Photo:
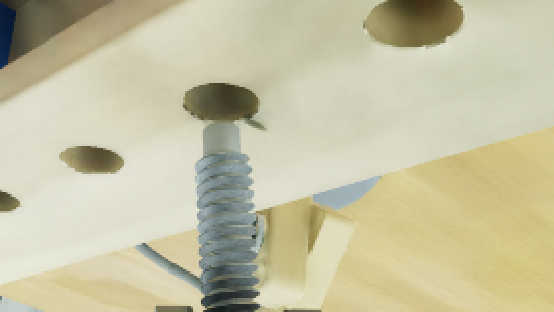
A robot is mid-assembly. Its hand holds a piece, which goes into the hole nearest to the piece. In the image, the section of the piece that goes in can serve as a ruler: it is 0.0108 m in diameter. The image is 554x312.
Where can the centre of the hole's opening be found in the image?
(220, 103)

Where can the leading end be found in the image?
(220, 128)

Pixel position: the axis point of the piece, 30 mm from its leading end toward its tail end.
(229, 277)

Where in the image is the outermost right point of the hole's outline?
(258, 106)

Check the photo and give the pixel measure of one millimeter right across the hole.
5.3

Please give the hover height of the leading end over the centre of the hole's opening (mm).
3 mm

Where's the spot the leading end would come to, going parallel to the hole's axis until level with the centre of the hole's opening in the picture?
(222, 112)

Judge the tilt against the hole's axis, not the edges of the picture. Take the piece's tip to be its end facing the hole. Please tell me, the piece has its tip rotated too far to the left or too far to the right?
Too far to the left.

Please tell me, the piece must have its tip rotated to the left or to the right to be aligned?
To the right.

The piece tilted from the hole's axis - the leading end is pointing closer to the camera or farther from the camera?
Closer

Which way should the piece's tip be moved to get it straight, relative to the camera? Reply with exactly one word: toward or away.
away

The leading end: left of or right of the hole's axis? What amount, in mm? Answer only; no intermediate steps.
Right, 1 mm

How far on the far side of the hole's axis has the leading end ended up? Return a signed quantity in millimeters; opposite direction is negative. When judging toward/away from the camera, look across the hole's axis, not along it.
3

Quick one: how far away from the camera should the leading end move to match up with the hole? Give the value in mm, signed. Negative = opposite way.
-3
